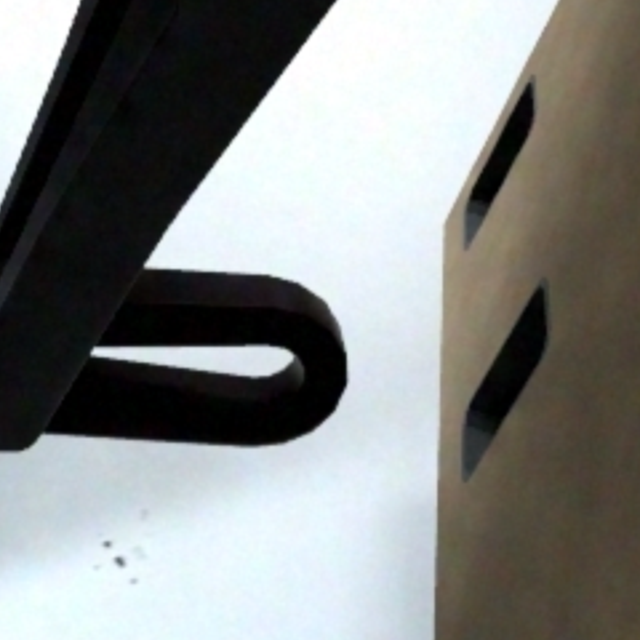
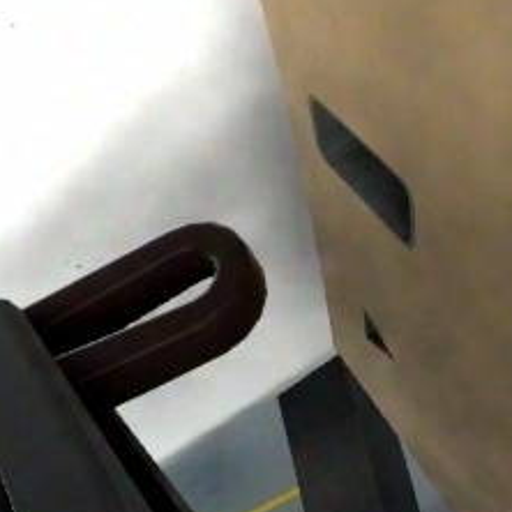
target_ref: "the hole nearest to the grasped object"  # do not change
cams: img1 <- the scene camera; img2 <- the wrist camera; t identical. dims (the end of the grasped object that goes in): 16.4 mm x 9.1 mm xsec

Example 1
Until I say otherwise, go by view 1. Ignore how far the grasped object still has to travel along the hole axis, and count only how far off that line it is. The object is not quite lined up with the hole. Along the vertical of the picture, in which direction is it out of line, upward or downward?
Downward
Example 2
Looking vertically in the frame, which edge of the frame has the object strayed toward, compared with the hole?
The bottom edge
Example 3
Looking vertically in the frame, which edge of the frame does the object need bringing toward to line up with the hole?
The top edge
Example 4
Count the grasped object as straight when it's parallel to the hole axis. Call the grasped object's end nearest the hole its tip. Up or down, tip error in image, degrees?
Up 14°
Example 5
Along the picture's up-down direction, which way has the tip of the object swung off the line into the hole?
Upward
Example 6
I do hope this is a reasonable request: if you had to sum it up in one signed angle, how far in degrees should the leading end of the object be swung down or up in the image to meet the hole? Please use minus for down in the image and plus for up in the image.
-14°
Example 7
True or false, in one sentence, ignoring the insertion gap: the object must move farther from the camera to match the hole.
True, it must move farther from the camera.
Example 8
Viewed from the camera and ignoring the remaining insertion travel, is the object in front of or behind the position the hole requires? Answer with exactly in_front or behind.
in_front
